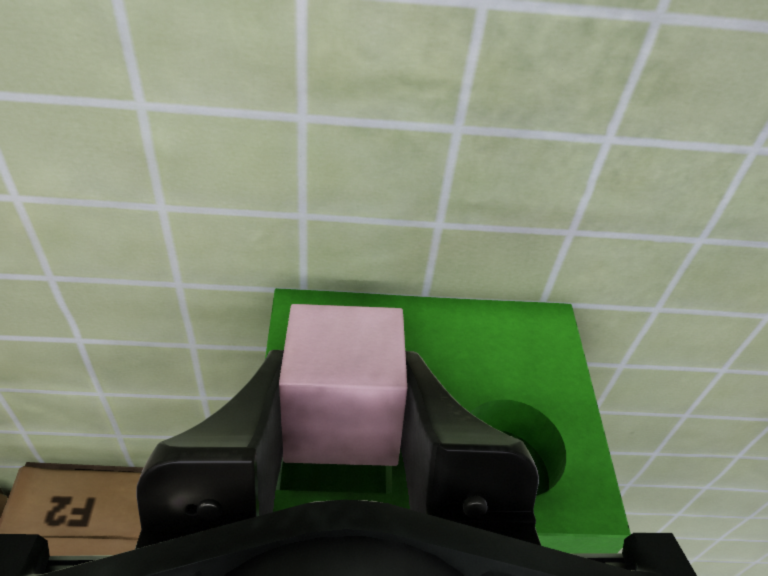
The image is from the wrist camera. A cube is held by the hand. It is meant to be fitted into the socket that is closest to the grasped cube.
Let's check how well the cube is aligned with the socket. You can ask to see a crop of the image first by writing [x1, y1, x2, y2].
[250, 300, 470, 520]
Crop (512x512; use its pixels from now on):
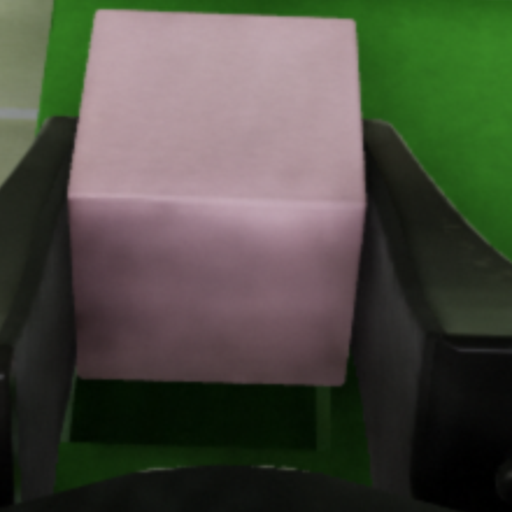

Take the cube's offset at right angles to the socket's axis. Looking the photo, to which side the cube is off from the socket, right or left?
Right

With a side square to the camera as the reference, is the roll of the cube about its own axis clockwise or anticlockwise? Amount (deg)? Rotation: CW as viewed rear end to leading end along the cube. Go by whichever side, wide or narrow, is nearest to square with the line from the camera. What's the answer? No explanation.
0°

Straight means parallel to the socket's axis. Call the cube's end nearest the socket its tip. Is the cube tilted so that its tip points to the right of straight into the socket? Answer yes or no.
yes

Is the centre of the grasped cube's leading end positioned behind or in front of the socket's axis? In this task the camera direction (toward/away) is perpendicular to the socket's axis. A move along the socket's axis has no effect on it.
Behind

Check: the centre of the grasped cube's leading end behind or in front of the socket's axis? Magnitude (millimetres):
Behind, 4.0 mm

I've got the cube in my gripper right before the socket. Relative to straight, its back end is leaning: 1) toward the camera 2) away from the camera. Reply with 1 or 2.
2

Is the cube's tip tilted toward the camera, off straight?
Yes.

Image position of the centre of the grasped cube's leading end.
[215, 281]

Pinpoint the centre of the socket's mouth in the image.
[200, 324]

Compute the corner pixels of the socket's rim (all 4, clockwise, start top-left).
[82, 209], [327, 220], [331, 450], [57, 442]

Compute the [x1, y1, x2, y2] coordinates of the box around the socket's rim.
[57, 209, 331, 450]

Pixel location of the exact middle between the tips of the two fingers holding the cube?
[217, 186]

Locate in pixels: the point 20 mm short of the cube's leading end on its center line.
[219, 181]

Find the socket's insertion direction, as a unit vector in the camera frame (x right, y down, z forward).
[-0.09, 0.66, 0.74]

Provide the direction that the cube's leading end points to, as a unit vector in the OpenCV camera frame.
[-0.06, 0.79, 0.61]

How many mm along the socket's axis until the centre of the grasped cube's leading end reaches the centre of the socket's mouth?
4.9 mm

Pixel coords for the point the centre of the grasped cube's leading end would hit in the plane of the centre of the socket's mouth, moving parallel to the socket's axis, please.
[214, 299]
